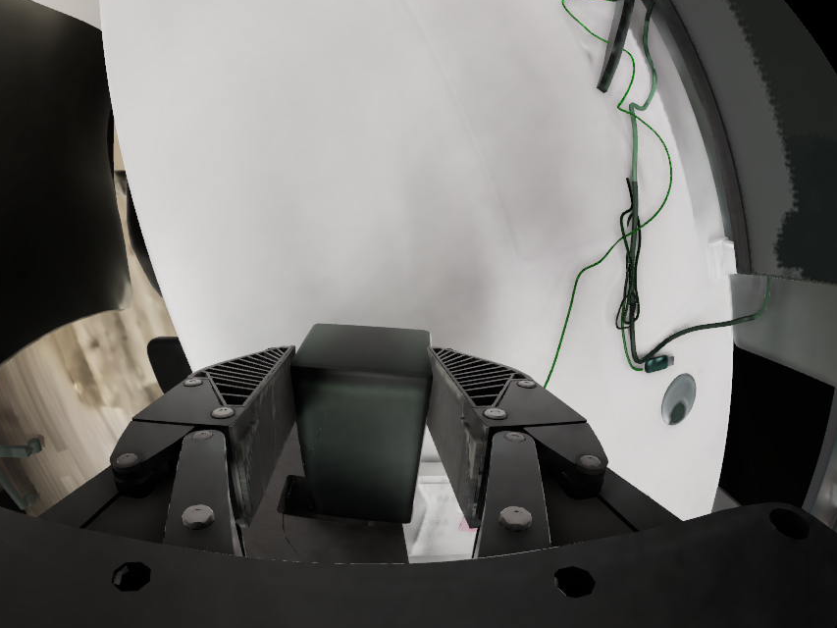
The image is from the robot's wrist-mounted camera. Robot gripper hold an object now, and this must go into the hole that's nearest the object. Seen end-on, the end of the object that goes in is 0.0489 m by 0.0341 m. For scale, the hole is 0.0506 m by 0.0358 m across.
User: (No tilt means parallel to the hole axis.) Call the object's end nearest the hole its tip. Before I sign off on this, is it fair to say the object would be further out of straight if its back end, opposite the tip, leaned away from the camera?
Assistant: No
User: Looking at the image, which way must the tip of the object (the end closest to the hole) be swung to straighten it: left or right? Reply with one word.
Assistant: left
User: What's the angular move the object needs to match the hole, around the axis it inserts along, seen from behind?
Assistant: 7 degrees counterclockwise
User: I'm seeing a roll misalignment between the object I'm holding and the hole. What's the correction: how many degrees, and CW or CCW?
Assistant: 7° CCW
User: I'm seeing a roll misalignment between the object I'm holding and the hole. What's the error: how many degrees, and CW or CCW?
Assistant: 7° CW
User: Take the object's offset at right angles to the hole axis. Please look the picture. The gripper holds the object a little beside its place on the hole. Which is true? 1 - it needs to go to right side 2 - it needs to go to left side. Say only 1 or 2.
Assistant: 2
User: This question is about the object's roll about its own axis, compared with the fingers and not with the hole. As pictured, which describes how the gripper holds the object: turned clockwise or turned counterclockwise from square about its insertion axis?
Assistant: It's held turned clockwise from square.
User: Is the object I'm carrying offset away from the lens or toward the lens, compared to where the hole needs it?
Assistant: It's offset toward the lens.
